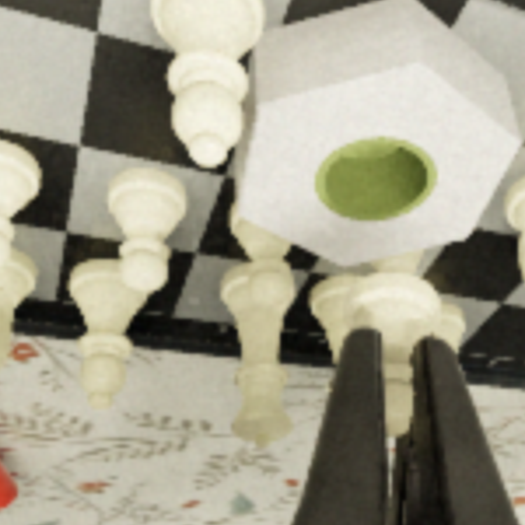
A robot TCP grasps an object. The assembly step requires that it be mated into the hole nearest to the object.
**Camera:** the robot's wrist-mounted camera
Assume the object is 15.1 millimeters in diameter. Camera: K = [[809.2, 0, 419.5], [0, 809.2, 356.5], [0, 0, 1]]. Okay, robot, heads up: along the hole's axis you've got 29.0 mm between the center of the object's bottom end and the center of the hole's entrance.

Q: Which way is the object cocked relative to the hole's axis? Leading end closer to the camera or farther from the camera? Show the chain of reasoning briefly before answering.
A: If it were straight, the object would be seen about 57° from end-on
It's seen about 49° from end-on
Its tail end leans 57 - 49 = 8° closer to the camera, so its leading end points farther from the camera
So: farther
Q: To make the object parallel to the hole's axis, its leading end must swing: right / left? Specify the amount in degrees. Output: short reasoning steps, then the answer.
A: Leading end at (392, 303)
20 mm back along its center line: (391, 408)
If it were straight, that would be at (407, 416)
The difference has a component of 14.5 px left
At about 6.91 px/mm, that's 14.5 / 6.91 = 2.1 mm
Its tail end leans asin(2.1 / 20) = 6° that way, so its leading end points right
So: left, 6°
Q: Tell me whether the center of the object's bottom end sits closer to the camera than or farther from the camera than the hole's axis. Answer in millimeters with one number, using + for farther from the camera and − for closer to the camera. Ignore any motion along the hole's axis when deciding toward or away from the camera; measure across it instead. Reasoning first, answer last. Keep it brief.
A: Leading end at (392, 303), hole at (376, 181)
Gap along the axis ≈ 29.0 mm
Pushed straight in, it lands at (374, 165)
Its miss has a component of 16.2 px closer to the camera
Scale that way ≈ 3.86 px/mm
Offset = 16.2 / 3.86 = 4.2 mm
So: -4.2
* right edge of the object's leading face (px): (440, 300)
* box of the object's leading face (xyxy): [344, 270, 439, 332]
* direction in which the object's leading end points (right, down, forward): [-0.01, -0.80, 0.60]
